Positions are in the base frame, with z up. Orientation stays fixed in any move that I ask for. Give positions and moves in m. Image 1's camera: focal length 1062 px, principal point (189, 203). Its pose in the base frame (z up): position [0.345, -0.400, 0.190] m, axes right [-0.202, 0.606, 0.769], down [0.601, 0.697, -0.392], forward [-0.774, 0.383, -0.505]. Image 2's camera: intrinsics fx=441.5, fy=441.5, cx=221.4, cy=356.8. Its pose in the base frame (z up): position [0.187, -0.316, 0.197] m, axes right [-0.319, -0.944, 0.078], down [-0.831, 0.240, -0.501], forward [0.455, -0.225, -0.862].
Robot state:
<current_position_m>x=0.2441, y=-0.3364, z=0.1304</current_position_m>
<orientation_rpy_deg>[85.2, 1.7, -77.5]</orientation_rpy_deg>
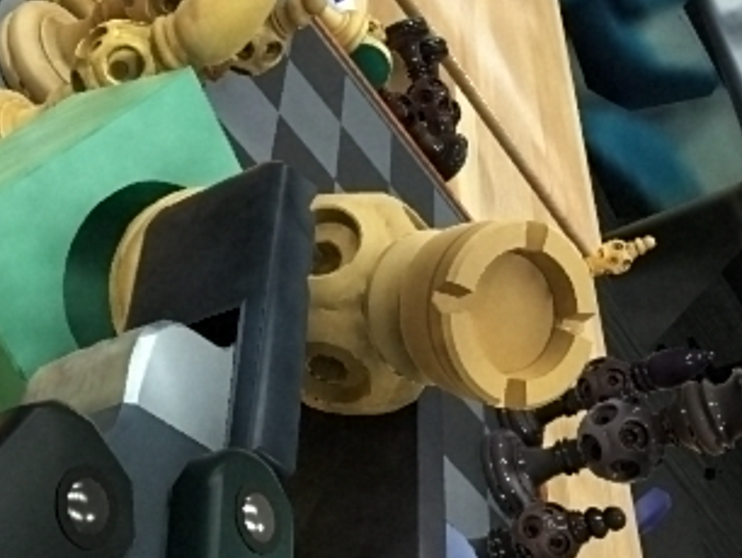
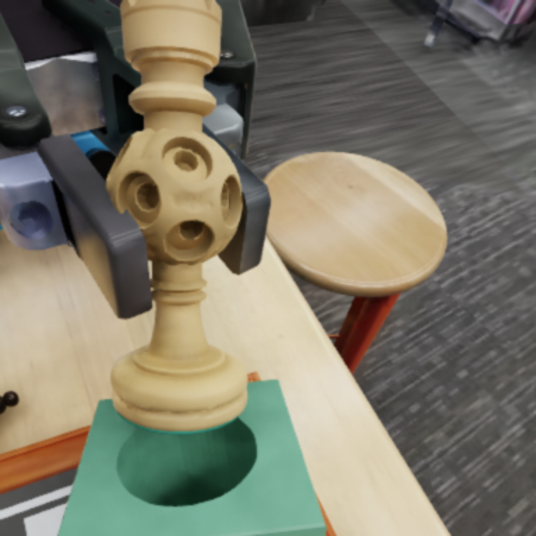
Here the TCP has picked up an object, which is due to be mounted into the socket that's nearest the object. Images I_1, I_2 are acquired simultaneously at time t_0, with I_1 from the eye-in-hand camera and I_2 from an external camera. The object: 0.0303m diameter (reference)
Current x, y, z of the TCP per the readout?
x=0.2441, y=-0.3364, z=0.1304
